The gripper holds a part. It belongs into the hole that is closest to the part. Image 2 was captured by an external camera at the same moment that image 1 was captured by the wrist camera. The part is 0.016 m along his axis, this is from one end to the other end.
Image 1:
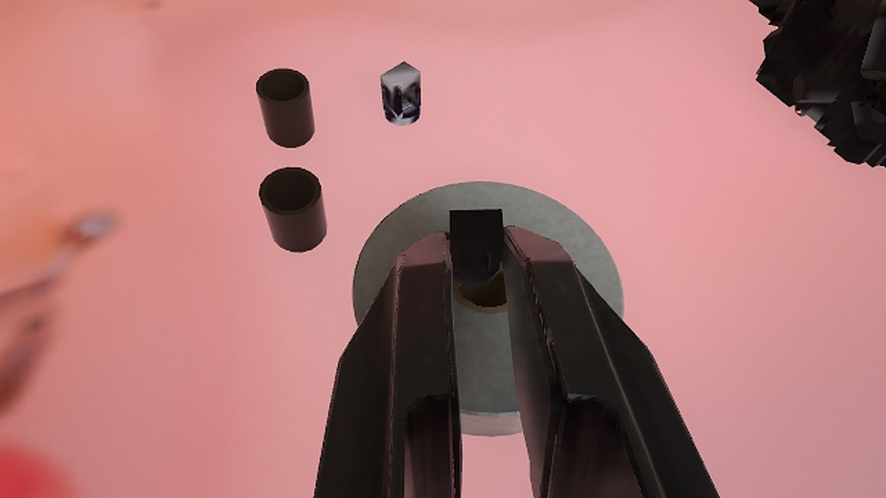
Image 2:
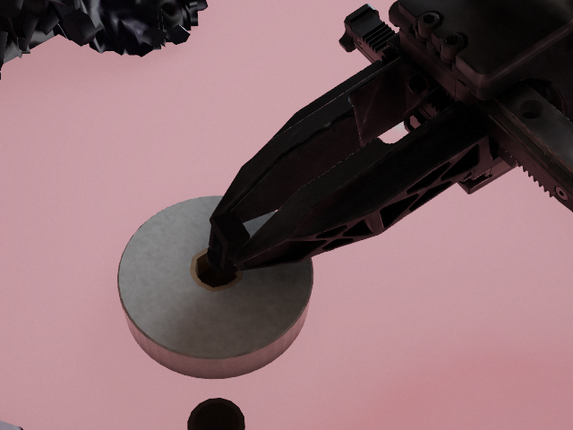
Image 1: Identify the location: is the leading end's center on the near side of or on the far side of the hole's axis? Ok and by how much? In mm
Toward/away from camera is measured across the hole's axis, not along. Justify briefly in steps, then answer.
Image 1: leading end at [472, 263], hole at [487, 280]
Image 2: leading end at [225, 259], hole at [217, 267]
Let g be the gap along the axis, d the offset away from image 1's camera, and s the offset to the right in image 1
s ≈ -3.8 mm
In image 1 it looks 3.2 mm out along the axis: 0.52 g + 0.85 d + 0.03 s = 3.2
In image 2 it looks 2.3 mm out along the axis: 0.56 g - 0.2 d + 0.81 s = 2.3
Solving: g = 9.0 mm, d = -1.6 mm
Answer: 1.6 mm to the near side
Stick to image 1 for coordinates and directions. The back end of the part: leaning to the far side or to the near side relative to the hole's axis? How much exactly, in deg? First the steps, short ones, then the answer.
Leading end at [472, 263]
10 mm back along its center line: [475, 240]
If it were straight, that would be at [475, 235]
The difference has a component of 4.8 px to the near side
At about 4.1 px/mm, that's 4.8 / 4.1 = 1.2 mm
Its back end leans asin(1.2 / 10) = 7° that way, so its leading end points to the far side
Answer: 7° to the near side
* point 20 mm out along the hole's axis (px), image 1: [496, 228]
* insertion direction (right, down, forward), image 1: [-0.01, 0.57, 0.82]
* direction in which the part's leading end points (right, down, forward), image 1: [0.01, 0.47, 0.88]
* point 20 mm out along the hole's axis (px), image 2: [215, 229]
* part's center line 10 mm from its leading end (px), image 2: [228, 239]
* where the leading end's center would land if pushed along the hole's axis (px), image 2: [225, 276]
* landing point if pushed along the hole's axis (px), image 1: [470, 285]
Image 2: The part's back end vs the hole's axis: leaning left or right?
right
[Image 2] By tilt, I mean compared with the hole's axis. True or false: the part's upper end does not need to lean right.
true
